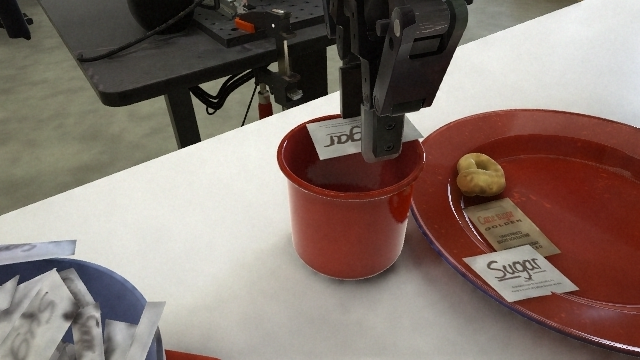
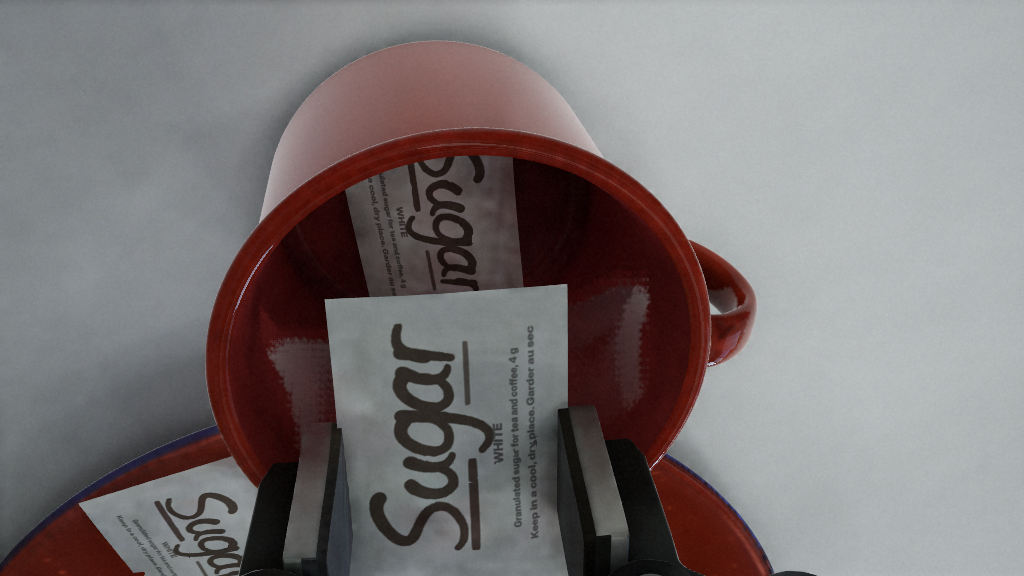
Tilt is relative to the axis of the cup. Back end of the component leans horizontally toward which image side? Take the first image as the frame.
Left
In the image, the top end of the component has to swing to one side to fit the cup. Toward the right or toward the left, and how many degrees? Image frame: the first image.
Toward the right, 4°
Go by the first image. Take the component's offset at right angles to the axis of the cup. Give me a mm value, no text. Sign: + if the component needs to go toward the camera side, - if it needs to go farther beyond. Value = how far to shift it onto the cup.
-1.8
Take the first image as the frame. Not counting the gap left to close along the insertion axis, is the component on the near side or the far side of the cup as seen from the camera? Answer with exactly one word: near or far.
near
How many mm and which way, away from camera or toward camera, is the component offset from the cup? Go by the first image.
1.8 mm toward the camera.
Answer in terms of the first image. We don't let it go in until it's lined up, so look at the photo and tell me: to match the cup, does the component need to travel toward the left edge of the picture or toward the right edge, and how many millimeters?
Toward the left edge, 4.5 mm
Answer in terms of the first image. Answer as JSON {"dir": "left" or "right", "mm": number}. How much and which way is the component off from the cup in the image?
{"dir": "right", "mm": 4.5}
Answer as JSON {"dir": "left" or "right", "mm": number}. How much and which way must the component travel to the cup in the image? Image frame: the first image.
{"dir": "left", "mm": 4.5}
